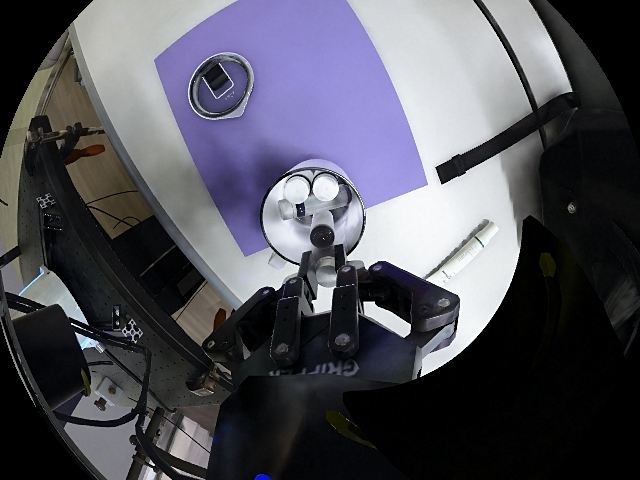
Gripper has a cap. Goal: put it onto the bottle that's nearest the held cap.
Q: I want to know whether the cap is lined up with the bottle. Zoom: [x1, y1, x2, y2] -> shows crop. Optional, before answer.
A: [280, 210, 380, 310]
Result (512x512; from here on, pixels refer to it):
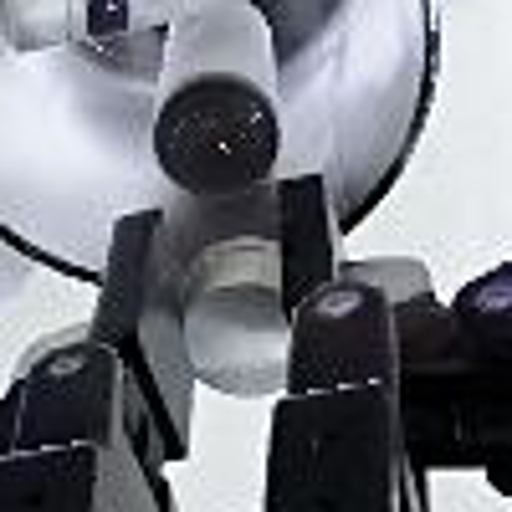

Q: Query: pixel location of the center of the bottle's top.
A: [215, 161]

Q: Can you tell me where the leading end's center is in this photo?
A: [248, 296]

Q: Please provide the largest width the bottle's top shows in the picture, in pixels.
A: 90

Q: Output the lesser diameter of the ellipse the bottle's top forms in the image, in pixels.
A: 81

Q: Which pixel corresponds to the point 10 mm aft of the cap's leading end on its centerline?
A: [248, 330]

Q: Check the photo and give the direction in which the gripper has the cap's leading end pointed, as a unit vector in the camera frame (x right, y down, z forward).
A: [0.03, -0.42, 0.91]

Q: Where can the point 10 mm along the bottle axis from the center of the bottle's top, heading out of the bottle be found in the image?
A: [214, 185]

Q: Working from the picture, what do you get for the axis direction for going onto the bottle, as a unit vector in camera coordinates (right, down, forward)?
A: [0.02, -0.40, 0.91]

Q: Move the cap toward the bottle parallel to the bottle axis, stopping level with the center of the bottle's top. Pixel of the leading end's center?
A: [246, 213]

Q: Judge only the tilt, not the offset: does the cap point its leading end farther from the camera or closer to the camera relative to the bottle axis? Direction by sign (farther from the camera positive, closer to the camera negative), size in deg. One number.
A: -1

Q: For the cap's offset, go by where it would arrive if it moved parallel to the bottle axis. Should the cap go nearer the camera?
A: Yes

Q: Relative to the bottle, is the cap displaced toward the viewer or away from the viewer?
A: Away from the viewer

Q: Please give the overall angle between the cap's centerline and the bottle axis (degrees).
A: 1
